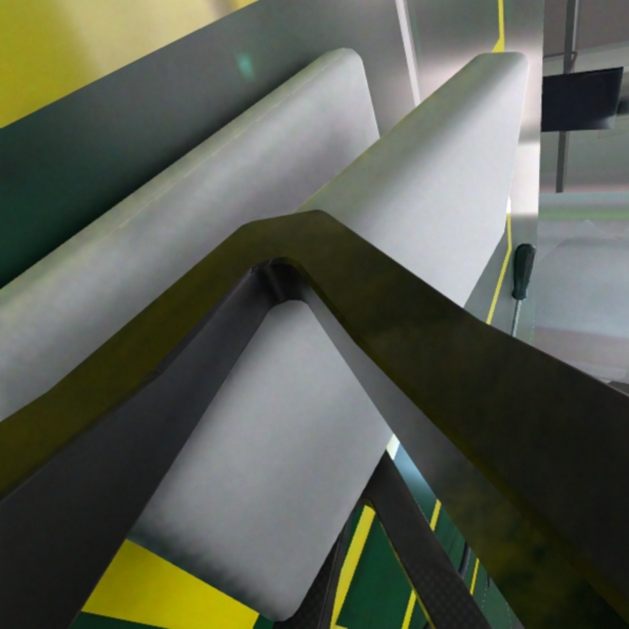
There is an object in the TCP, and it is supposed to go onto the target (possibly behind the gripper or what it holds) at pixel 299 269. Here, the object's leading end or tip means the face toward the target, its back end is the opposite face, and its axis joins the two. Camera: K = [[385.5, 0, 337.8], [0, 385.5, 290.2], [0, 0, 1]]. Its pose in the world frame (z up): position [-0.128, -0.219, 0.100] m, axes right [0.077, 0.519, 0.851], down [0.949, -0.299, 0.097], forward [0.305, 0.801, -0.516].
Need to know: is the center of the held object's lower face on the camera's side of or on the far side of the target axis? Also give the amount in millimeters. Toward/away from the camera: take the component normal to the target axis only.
Far side, 3 mm
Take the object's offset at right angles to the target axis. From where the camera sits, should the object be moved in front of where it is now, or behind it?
in front
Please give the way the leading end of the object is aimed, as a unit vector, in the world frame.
[-0.17, 0.05, -0.98]
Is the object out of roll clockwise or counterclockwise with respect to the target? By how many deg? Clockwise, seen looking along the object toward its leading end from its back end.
Clockwise, 3 degrees
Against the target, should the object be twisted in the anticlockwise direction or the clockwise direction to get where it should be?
anticlockwise
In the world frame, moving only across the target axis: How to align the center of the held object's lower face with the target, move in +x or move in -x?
+x
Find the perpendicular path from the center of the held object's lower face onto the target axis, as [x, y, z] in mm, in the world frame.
[1.3, -3.9, 0.0]
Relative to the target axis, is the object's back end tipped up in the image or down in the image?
Down
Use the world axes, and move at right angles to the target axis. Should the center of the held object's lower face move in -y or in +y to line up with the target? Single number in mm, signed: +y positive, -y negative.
-4
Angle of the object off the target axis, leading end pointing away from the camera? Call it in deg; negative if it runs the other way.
0
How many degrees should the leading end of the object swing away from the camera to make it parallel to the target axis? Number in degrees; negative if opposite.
0
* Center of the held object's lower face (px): [372, 267]
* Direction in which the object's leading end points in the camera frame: [-0.83, -0.27, 0.49]
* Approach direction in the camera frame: [-0.85, -0.10, 0.52]
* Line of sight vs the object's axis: 64 degrees
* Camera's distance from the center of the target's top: 11.8 cm
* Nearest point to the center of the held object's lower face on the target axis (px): [366, 275]
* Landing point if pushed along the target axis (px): [306, 262]
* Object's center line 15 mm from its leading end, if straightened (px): [423, 271]
